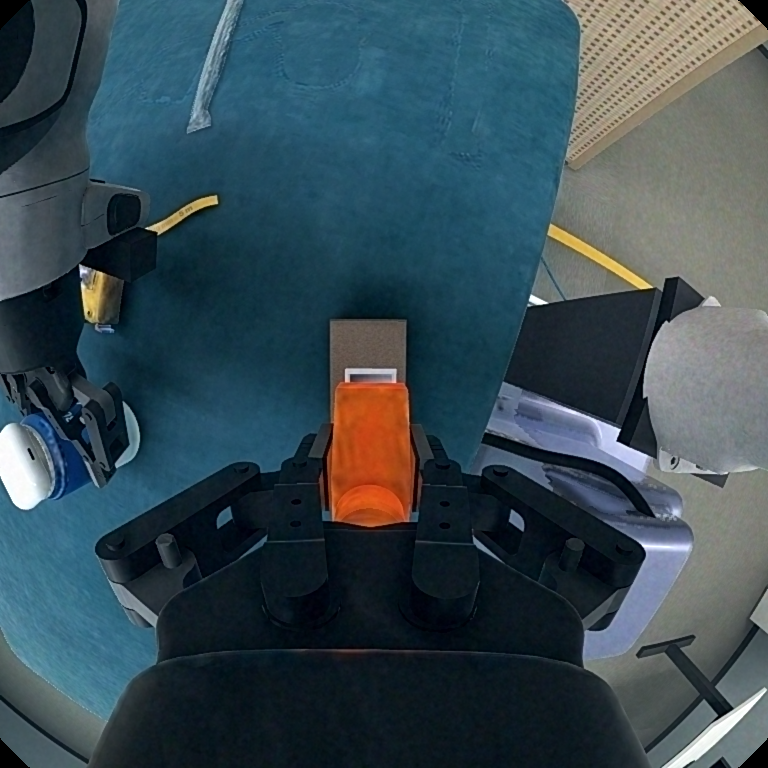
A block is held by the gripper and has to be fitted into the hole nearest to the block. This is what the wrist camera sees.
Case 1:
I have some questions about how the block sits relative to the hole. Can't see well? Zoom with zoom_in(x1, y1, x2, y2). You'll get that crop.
zoom_in(280, 310, 490, 520)
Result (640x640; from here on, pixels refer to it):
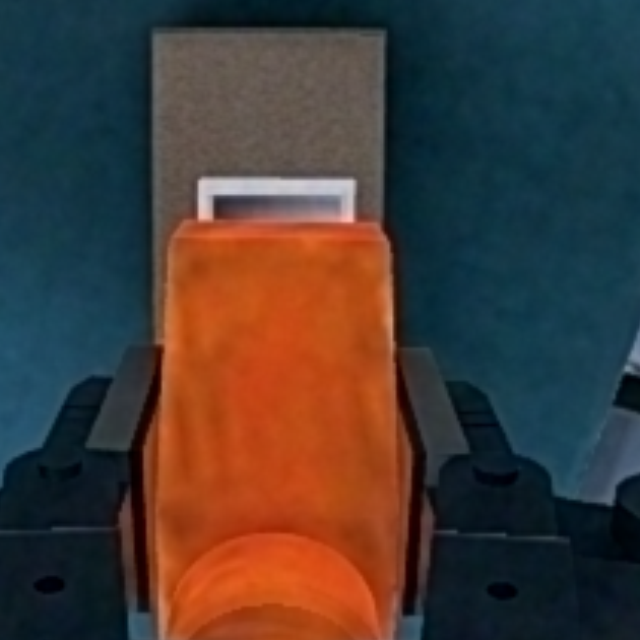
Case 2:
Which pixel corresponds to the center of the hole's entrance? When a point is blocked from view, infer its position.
[276, 335]
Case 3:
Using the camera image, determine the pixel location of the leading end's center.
[278, 416]
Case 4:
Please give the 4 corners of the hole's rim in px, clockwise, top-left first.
[206, 194], [346, 195], [342, 467], [209, 467]
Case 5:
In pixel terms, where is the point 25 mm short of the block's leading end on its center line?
[277, 470]
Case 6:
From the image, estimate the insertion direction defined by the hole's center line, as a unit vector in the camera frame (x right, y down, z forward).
[-0.03, -0.13, 0.99]
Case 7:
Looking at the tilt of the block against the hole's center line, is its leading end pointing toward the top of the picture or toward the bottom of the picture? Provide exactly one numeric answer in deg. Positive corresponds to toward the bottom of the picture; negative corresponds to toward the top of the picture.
0.4
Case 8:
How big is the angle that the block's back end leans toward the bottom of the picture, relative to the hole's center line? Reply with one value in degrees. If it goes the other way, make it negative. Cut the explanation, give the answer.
-0.4
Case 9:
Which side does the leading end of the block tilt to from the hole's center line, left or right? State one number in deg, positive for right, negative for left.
0.2
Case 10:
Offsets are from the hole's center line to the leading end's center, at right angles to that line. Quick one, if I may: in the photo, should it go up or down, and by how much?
Down, 4.2 mm
